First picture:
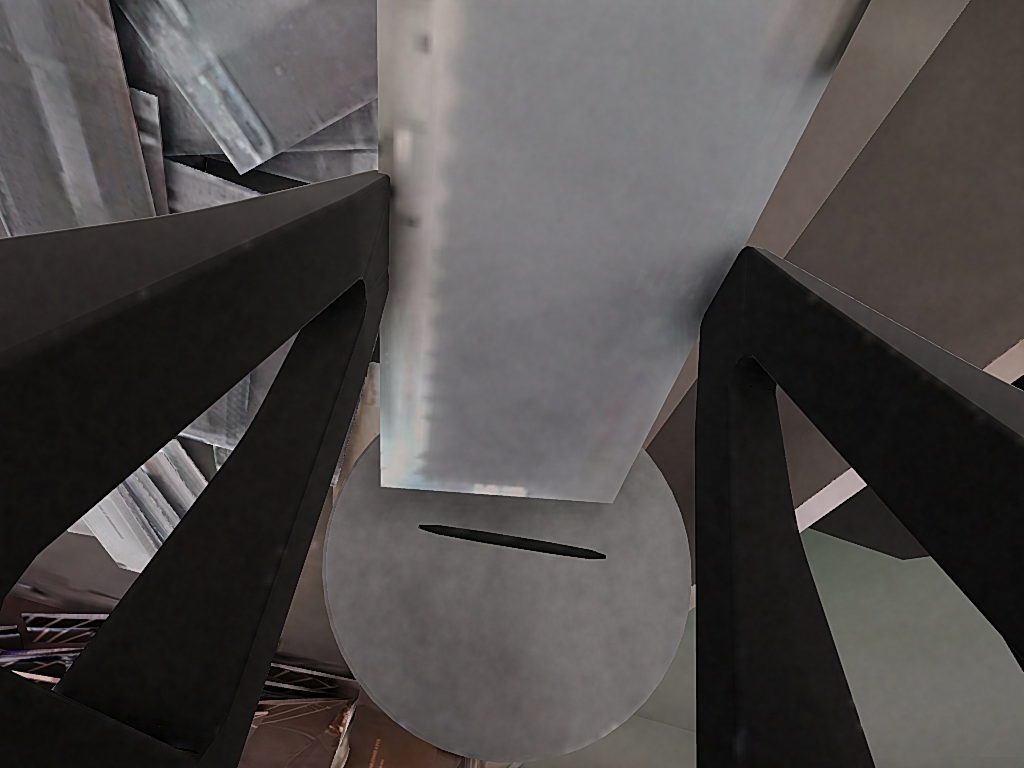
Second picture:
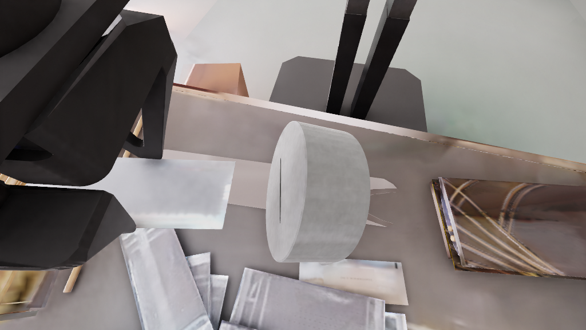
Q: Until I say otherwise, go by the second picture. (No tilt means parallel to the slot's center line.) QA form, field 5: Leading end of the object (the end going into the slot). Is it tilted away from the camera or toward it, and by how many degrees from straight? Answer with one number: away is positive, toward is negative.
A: -15°

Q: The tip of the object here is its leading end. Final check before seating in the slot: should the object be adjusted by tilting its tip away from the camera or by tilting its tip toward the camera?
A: It should be adjusted by tilting its tip 15° away from the camera.

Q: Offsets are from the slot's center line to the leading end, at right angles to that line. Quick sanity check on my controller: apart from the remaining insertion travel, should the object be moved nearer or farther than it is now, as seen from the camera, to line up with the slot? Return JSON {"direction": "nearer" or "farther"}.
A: {"direction": "farther"}

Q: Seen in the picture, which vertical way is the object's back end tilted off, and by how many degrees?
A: Down, 4°

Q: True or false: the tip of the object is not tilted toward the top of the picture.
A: False

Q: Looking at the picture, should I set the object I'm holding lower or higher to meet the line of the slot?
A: higher

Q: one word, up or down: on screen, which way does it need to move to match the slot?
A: up
